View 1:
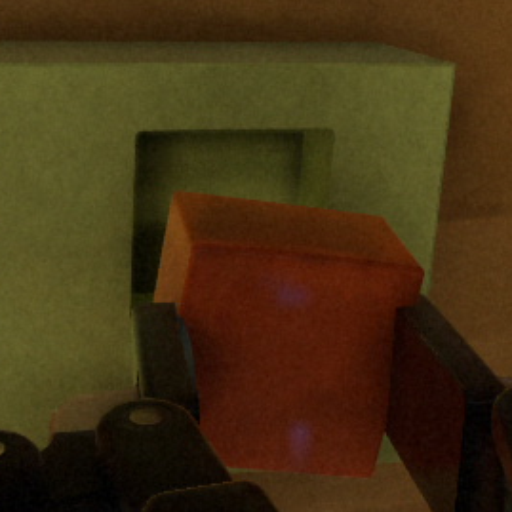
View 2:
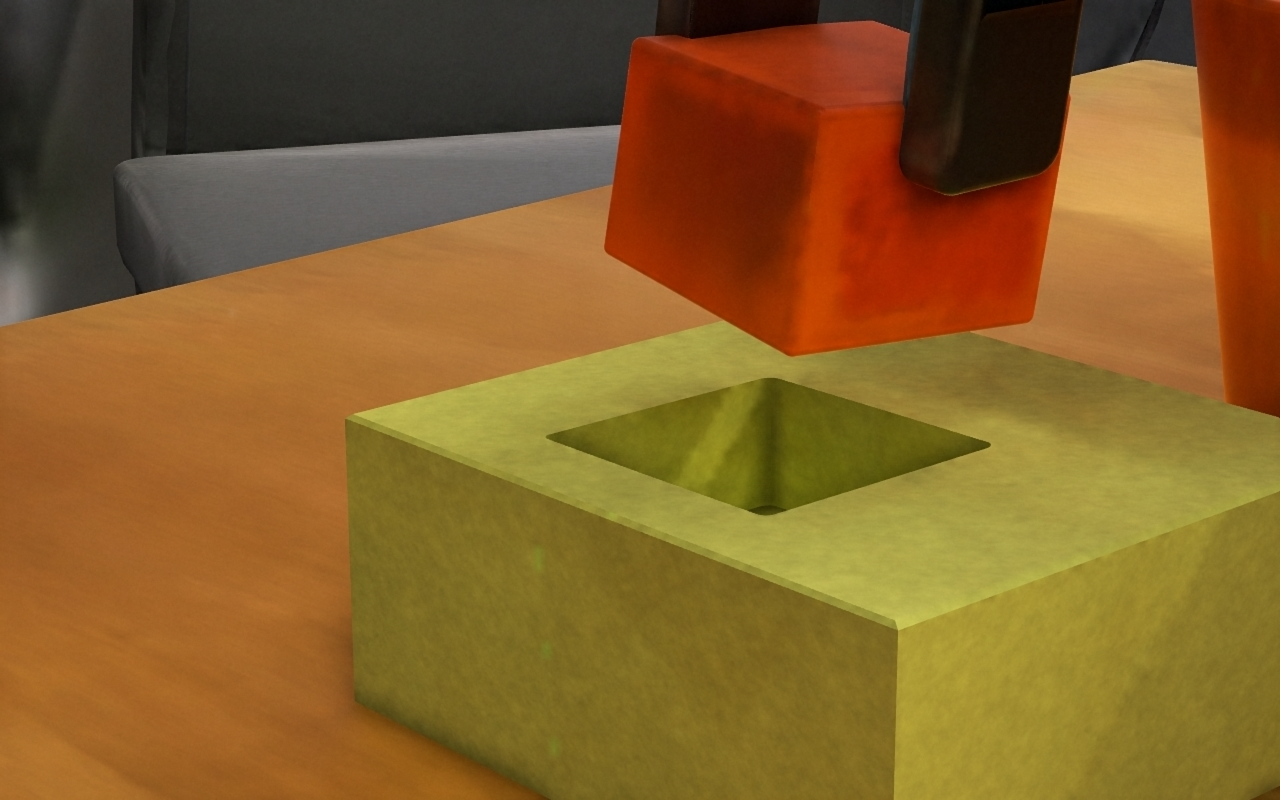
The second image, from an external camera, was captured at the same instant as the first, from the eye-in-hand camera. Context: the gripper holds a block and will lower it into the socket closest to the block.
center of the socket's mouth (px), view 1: [231, 227]
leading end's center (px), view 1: [258, 299]
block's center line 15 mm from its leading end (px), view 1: [273, 333]
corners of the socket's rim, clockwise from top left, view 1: [134, 129], [335, 127], [319, 316], [129, 323]
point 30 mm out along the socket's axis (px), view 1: [278, 277]
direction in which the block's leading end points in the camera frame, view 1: [-0.04, -0.35, 0.94]
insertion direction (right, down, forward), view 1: [-0.16, -0.31, 0.94]
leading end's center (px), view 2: [815, 289]
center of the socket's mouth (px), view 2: [767, 440]
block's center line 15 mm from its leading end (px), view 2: [831, 167]
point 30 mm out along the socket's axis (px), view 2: [770, 191]
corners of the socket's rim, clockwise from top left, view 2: [541, 436], [769, 374], [996, 445], [765, 518]
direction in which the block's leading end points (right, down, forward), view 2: [-0.11, 0.93, 0.36]
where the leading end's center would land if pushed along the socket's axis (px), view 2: [813, 423]
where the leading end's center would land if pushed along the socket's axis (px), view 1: [234, 270]

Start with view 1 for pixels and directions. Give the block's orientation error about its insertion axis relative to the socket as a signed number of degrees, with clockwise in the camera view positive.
7°

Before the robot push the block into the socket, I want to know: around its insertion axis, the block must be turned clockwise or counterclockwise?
Counterclockwise

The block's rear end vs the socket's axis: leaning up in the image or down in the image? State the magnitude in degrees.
2° down

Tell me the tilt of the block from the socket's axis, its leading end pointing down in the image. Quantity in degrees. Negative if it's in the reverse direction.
-2

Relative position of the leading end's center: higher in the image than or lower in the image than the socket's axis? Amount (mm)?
9 mm lower

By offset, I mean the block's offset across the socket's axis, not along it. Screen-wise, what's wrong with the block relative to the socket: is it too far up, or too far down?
It's too far down on the screen.

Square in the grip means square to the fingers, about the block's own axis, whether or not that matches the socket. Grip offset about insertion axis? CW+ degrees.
+10°

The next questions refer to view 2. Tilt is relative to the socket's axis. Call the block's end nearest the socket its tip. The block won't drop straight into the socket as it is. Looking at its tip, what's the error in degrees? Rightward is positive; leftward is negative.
-6°

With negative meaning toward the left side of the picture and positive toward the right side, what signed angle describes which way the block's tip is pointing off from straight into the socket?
-6°

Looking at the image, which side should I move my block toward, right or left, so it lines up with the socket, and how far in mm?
Left, 5 mm

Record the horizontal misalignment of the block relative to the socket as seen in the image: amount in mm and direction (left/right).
5 mm right

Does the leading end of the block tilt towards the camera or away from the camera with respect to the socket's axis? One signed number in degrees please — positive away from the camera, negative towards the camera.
3

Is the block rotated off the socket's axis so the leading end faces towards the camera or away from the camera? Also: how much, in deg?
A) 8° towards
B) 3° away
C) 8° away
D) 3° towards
B
